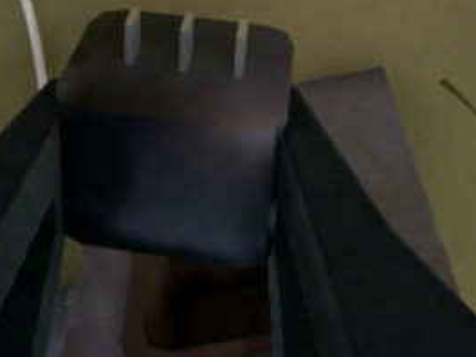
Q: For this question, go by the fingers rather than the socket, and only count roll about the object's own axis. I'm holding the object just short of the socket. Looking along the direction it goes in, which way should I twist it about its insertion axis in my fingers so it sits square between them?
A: Counterclockwise

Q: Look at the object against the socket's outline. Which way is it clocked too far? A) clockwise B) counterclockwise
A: A

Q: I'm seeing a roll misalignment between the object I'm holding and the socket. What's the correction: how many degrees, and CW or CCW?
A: 8° CCW

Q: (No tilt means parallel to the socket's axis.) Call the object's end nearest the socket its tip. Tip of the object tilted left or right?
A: Left

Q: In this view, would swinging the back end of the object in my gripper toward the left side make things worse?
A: No

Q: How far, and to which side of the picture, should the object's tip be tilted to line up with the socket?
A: 13° to the right

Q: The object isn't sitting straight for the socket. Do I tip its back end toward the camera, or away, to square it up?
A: Away

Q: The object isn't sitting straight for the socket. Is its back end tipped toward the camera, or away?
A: Toward

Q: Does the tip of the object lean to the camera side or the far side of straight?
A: It leans to the far side, by 7°.

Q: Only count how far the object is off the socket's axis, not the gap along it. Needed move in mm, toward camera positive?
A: -10 mm

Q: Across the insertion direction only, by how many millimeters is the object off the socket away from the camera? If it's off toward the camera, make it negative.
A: -10 mm

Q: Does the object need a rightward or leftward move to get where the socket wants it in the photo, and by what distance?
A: Rightward, 6 mm

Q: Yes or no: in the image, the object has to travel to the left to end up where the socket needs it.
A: No

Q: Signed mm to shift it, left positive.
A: -6 mm
